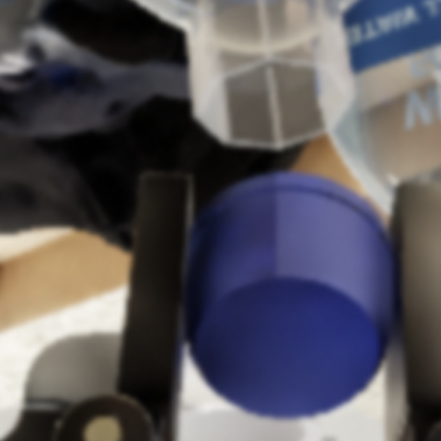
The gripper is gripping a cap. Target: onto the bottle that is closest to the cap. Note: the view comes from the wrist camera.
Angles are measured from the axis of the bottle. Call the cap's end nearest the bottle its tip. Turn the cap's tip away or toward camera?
toward
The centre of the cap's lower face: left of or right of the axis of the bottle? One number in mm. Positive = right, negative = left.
-1
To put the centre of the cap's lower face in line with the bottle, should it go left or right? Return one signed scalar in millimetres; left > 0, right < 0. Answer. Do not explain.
-1
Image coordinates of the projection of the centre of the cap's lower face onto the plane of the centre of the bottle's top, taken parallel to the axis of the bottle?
(270, 116)
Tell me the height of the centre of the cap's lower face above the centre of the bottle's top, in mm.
26
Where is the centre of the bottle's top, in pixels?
(274, 106)
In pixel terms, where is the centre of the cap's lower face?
(288, 258)
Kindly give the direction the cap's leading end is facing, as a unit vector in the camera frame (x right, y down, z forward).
[0.01, -0.55, 0.83]
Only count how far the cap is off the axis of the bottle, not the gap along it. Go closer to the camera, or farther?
Closer.
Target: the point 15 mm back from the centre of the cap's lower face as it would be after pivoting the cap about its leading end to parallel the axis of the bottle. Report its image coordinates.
(300, 350)
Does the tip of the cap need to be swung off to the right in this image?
No.
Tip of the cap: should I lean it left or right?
Left.
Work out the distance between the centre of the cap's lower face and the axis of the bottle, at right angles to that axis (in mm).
3
